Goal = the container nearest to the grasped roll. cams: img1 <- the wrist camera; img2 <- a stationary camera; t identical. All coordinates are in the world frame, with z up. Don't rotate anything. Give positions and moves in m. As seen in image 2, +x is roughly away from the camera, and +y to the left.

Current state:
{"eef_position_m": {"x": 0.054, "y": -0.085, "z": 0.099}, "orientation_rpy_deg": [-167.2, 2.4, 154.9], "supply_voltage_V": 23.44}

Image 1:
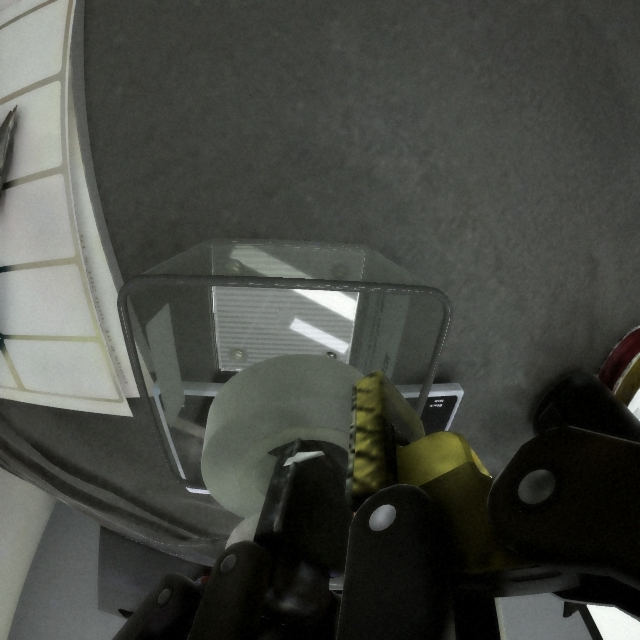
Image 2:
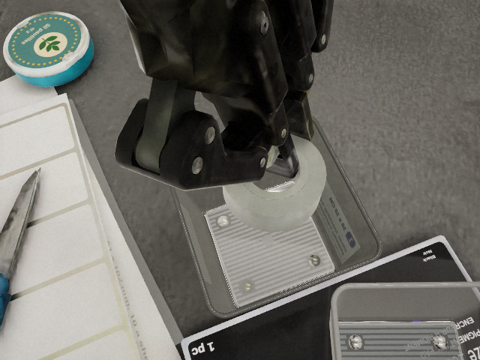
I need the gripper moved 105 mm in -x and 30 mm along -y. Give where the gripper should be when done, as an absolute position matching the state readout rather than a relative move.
{"x": -0.051, "y": -0.115, "z": 0.099}

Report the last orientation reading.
[-167.2, 2.4, 154.9]
